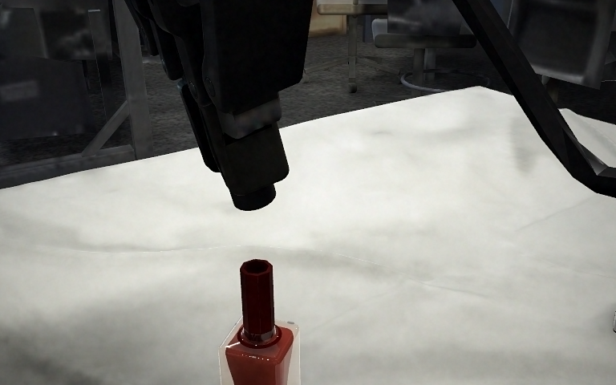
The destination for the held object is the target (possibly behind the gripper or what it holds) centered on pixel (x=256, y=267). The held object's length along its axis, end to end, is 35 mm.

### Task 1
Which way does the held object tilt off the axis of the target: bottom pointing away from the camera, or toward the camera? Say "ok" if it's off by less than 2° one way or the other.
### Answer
away
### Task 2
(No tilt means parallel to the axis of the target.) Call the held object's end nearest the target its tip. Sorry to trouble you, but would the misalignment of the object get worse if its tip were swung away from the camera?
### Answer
Yes
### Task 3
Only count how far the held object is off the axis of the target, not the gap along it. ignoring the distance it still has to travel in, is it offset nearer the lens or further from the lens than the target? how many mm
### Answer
further from the lens, 8.2 mm
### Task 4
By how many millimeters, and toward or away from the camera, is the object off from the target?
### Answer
8.2 mm away from the camera.
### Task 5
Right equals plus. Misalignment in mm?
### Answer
0.8 mm
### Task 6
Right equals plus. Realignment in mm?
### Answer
-0.8 mm
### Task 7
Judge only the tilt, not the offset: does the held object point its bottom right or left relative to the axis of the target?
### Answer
right
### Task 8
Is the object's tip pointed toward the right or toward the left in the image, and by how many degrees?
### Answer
Toward the right, 12°
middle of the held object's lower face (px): (255, 198)
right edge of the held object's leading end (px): (276, 193)
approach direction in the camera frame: [0.01, 0.91, 0.42]
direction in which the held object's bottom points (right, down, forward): [0.20, 0.82, 0.53]
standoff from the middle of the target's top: 25.6 mm
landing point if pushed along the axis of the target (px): (257, 256)
